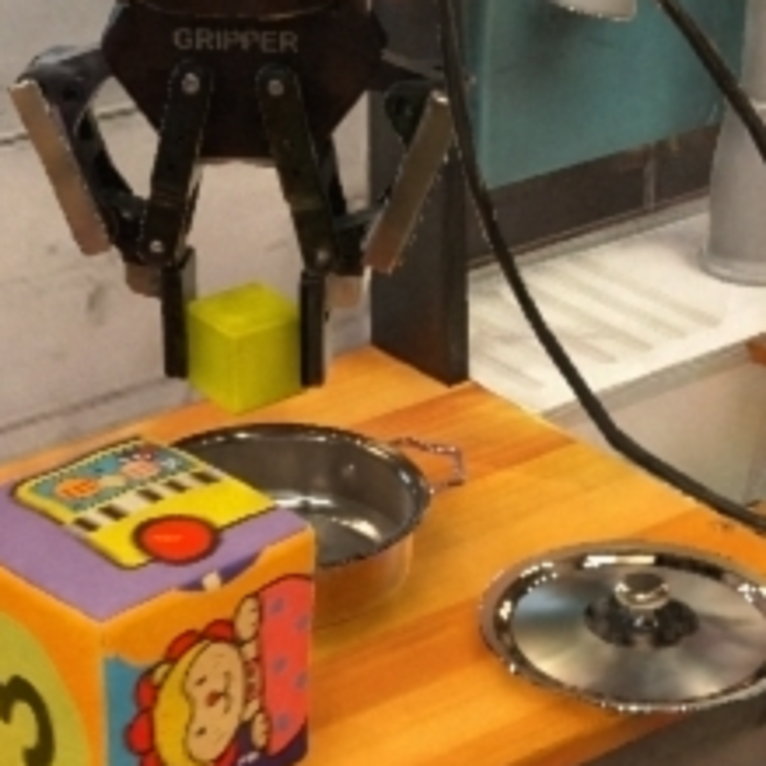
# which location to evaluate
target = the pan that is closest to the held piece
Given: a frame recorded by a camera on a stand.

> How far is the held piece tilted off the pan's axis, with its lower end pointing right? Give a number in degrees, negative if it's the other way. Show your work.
Lower end at [248, 389]
20 mm back along its center line: [246, 332]
If it were straight, that would be at [246, 331]
The difference has a component of 0.2 px left
At about 3.21 px/mm, that's 0.2 / 3.21 = 0.1 mm
Its rear end leans asin(0.1 / 20) = 0° that way
=> 0

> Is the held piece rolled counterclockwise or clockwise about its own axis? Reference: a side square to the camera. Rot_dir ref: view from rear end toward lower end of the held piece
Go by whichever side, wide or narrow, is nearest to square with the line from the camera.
counterclockwise
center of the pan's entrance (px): [273, 492]
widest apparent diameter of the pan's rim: 299 px
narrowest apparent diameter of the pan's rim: 143 px
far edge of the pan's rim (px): [271, 424]
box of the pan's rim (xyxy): [124, 425, 422, 567]
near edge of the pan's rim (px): [276, 568]
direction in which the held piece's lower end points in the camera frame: [0.03, 0.91, 0.42]
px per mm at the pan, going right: 3.1
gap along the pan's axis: 39.7 mm
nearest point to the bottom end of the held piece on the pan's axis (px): [271, 382]
